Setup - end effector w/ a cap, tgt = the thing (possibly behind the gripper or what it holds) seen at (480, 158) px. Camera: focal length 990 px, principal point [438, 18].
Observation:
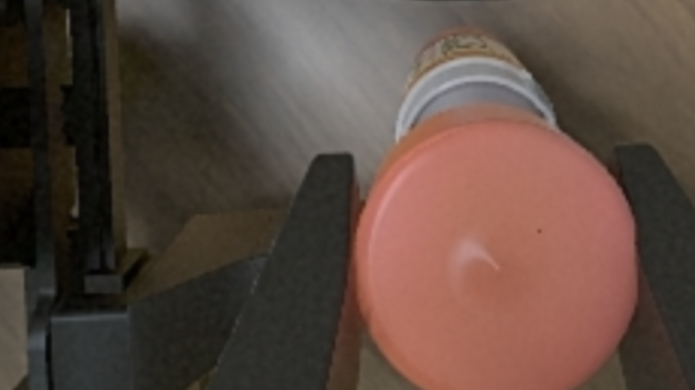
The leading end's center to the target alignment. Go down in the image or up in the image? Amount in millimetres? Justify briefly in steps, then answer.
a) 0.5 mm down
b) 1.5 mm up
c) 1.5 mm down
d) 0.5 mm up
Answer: Leading end at [484, 220], target at [480, 158]
Gap along the axis ≈ 30.1 mm
Pushed straight on, it lands at [475, 168]
Its miss has a component of 10.2 px down in the image
Scale that way ≈ 6.74 px/mm
Offset = 10.2 / 6.74 = 1.5 mm
So: b

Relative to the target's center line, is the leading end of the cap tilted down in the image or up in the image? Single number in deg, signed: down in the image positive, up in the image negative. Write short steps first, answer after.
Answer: Leading end at [484, 220]
20 mm back along its center line: [494, 256]
If it were straight, that would be at [493, 273]
The difference has a component of 17.0 px up in the image
At about 10.2 px/mm, that's 17.0 / 10.2 = 1.7 mm
Its tail end leans asin(1.7 / 20) = 5° that way, so its leading end points down in the image
So: 5
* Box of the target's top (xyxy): [397, 75, 563, 240]
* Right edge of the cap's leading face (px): [601, 220]
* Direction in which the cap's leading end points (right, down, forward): [0.00, 0.03, 1.00]
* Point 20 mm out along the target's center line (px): [487, 188]
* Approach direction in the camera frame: [0.00, -0.05, 1.00]
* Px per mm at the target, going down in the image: 6.7
